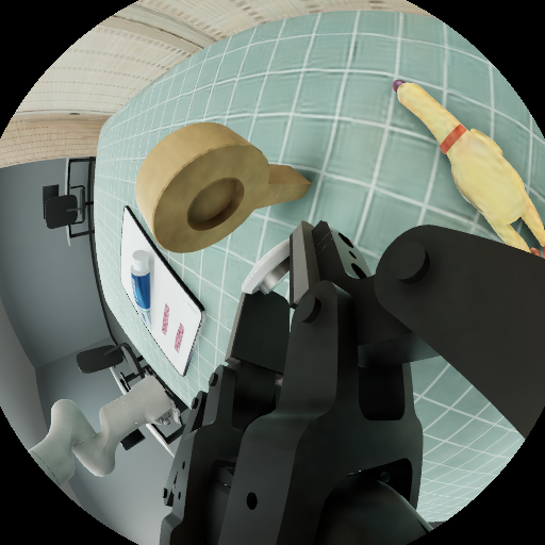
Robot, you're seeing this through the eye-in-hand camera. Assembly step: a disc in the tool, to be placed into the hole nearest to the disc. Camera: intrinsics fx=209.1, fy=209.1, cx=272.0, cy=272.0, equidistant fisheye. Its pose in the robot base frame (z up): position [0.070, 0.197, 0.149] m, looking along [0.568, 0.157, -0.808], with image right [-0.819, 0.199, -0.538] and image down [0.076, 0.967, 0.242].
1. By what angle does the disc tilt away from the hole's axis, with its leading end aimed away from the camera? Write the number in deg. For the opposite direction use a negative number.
-5
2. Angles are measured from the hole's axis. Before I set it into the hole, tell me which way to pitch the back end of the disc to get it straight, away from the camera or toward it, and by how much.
Toward the camera by 5°
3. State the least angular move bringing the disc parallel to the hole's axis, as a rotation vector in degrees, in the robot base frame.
[5, 4, 0]
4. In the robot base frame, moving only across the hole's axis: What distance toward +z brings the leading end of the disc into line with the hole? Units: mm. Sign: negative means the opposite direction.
-2.9
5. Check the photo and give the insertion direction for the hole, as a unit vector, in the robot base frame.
[0.58, -0.81, 0.00]
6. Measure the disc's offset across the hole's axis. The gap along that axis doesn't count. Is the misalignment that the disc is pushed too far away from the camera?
No
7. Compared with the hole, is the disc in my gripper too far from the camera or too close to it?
It's too close to the camera.
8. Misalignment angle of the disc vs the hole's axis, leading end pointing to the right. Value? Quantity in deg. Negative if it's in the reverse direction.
-3
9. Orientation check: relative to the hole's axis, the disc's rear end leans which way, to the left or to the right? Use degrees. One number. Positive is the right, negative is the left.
3
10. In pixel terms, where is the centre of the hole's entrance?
[216, 205]
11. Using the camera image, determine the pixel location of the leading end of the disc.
[264, 258]
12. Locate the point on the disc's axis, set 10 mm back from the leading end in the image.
[282, 276]
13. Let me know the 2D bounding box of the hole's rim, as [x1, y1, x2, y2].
[187, 177, 244, 230]
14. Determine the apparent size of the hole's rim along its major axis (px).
68 px
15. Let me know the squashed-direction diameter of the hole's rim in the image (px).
39 px
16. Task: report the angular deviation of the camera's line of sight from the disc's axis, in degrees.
79 degrees
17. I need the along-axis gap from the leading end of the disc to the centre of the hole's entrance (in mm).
35.7 mm
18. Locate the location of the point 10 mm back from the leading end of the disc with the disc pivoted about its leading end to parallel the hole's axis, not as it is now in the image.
[281, 277]
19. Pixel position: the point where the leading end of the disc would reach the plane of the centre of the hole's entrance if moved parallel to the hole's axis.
[214, 201]
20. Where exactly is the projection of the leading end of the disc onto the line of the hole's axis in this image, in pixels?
[264, 261]
